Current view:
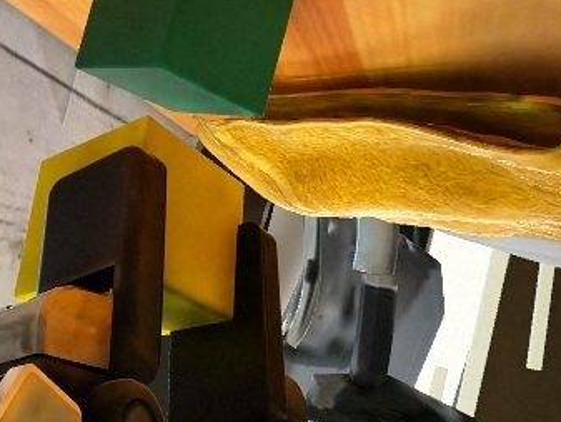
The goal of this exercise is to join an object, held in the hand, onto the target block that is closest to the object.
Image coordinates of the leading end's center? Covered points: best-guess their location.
[143, 172]
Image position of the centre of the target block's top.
[167, 93]
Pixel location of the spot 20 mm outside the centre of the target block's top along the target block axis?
[142, 186]
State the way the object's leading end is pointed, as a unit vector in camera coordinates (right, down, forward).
[0.07, -0.89, 0.45]
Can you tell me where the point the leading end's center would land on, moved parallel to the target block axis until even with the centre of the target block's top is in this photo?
[166, 88]
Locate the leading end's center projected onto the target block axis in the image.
[145, 174]
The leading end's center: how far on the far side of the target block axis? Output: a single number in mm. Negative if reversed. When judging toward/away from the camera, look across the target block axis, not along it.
-4.5
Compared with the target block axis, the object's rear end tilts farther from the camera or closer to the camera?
closer
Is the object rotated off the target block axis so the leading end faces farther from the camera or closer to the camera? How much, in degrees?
farther, 26°
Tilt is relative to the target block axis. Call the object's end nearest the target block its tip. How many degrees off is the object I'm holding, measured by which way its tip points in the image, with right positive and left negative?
-7°
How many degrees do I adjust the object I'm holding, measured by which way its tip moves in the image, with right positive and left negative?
7°
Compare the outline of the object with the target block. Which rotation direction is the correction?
Counterclockwise
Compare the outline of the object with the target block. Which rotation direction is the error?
Clockwise
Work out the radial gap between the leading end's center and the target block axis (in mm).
4.5 mm
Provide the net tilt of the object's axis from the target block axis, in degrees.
26°
